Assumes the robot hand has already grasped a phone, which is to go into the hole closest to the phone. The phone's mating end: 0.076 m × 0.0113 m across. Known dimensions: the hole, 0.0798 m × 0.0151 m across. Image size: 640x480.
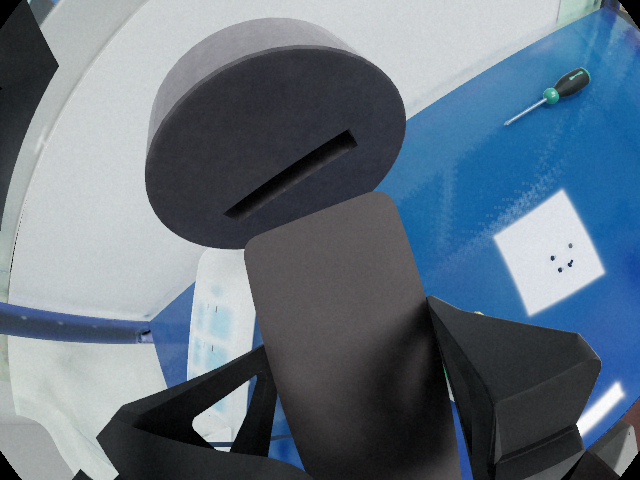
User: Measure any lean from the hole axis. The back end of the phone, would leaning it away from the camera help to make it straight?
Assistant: No

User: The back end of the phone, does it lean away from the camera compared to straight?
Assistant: Yes

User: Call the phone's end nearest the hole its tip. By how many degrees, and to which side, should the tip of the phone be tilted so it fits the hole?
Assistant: 9° to the left

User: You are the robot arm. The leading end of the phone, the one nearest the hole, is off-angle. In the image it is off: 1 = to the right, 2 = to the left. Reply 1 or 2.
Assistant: 1

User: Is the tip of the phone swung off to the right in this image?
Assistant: Yes.

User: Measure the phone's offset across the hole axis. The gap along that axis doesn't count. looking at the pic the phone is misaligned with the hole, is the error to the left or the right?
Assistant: to the right

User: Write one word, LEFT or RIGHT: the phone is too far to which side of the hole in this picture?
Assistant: RIGHT

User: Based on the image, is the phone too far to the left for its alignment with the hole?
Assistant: No
